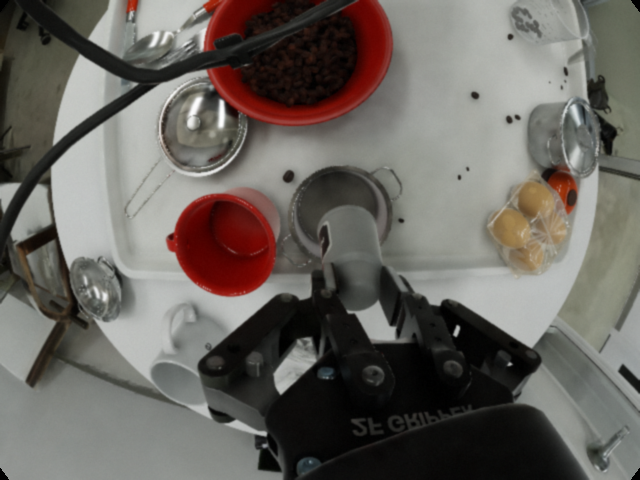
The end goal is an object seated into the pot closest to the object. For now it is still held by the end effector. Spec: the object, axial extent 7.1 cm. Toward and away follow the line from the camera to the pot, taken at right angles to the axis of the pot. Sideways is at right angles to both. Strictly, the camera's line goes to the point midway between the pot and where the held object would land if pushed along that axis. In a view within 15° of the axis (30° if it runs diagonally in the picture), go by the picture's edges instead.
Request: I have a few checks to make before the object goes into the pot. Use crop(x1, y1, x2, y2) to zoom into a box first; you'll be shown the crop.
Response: crop(230, 130, 430, 330)
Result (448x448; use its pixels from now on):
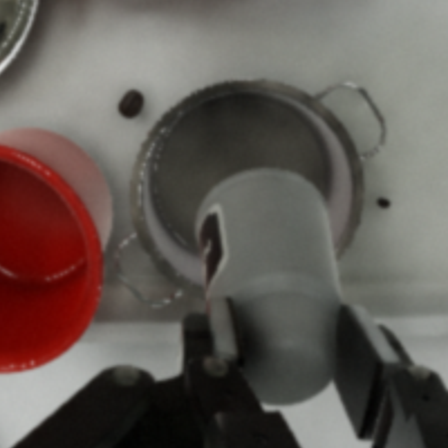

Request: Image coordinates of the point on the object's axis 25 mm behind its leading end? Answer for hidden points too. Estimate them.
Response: [269, 270]

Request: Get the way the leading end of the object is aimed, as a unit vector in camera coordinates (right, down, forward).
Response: [-0.01, -0.61, 0.80]

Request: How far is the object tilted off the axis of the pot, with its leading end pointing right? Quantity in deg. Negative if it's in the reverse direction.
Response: 8.6

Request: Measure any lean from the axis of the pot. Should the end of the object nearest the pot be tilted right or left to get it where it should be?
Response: left

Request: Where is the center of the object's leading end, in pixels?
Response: [262, 225]

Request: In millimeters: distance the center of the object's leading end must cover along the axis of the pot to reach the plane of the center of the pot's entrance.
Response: Unclear at this size: roughly 16 to 42 mm. A closer look would help.

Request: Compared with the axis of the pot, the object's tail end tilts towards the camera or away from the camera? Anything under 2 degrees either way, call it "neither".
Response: Away

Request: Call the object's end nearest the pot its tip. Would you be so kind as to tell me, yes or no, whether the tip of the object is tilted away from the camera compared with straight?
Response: No

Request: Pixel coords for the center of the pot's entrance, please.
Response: [249, 198]

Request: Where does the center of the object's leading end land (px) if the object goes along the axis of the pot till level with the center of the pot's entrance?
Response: [250, 198]

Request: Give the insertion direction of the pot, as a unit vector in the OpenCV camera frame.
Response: [-0.03, -0.32, 0.95]
